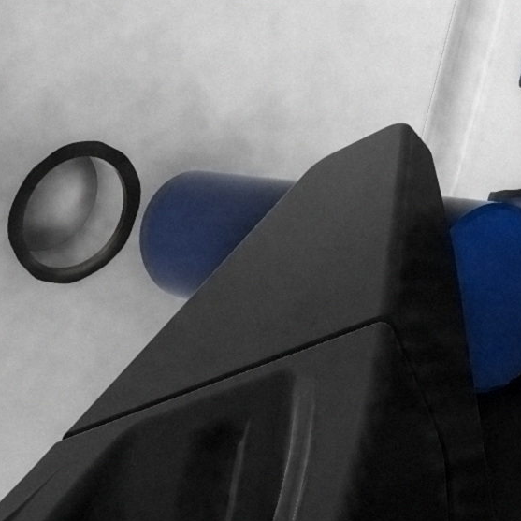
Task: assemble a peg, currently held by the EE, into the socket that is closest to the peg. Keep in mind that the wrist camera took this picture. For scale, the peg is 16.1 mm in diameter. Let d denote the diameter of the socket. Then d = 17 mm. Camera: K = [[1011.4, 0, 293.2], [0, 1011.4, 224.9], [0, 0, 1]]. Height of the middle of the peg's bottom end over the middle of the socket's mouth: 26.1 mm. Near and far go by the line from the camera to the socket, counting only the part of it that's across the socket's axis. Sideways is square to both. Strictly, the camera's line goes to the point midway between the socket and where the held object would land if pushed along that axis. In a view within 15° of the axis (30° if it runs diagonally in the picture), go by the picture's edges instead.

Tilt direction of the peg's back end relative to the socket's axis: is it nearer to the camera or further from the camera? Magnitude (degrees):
nearer, 16 degrees

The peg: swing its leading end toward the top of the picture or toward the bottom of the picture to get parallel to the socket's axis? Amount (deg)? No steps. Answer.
up, 8 degrees

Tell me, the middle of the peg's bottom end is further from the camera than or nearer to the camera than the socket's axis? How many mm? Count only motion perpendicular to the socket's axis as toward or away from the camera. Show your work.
Leading end at (196, 235), socket at (77, 213)
Gap along the axis ≈ 26.1 mm
Pushed straight in, it lands at (78, 169)
Its miss has a component of 21.7 px nearer to the camera
Scale that way ≈ 5.64 px/mm
Offset = 21.7 / 5.64 = 3.8 mm
=> nearer, 3.8 mm

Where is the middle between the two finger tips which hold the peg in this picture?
(410, 212)

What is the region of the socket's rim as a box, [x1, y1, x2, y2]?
[23, 156, 127, 270]

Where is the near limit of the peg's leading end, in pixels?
(144, 207)

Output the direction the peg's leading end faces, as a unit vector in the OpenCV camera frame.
[-0.59, -0.10, 0.80]
